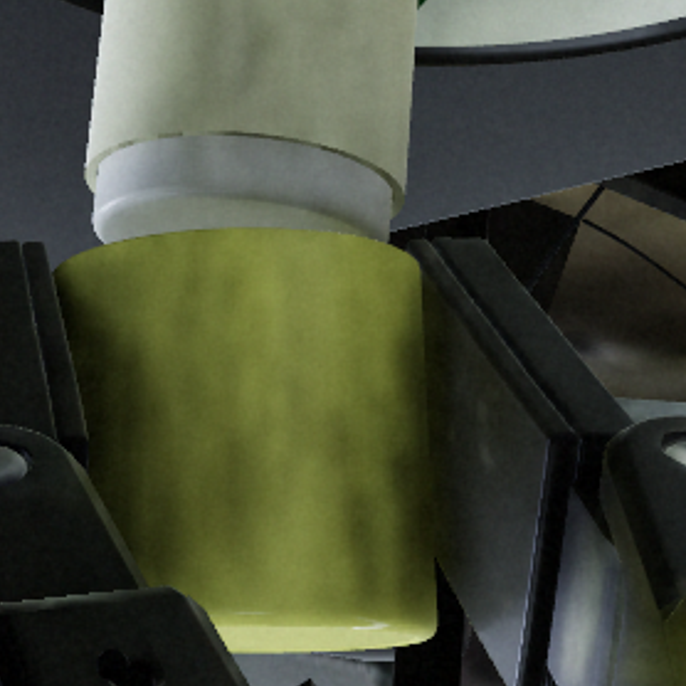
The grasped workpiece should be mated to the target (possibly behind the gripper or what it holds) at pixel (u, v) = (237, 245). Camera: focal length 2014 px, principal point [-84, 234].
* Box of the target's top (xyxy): [93, 194, 387, 290]
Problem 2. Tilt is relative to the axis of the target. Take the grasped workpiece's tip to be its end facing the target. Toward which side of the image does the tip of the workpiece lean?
Left
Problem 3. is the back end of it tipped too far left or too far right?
right
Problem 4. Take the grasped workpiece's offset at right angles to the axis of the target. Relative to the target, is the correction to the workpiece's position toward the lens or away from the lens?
Away from the lens
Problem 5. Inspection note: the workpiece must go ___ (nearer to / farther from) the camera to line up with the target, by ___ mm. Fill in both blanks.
Farther from, 2.4 mm
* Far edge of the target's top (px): [233, 289]
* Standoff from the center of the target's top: 3.5 mm
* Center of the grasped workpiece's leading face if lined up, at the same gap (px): [233, 284]
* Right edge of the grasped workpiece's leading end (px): [418, 272]
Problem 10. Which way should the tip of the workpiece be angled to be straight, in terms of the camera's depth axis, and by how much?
Away from the camera, 3°
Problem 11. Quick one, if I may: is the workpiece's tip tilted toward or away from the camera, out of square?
Toward
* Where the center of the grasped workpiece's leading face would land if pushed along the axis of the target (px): [236, 236]
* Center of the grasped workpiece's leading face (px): [232, 275]
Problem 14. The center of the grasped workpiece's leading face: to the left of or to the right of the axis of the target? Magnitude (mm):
0.1 mm left
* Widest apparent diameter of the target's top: 296 px
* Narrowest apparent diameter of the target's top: 92 px
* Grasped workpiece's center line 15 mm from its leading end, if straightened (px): [215, 452]
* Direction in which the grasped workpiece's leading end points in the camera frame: [0.01, -0.96, 0.27]
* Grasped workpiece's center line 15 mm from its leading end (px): [238, 455]
